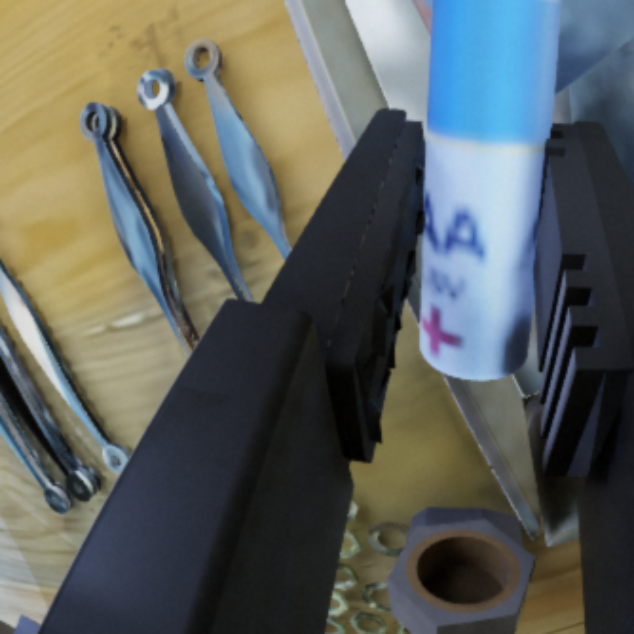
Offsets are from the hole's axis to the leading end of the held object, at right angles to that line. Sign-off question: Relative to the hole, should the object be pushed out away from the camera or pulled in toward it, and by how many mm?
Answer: In toward the camera, 1.8 mm
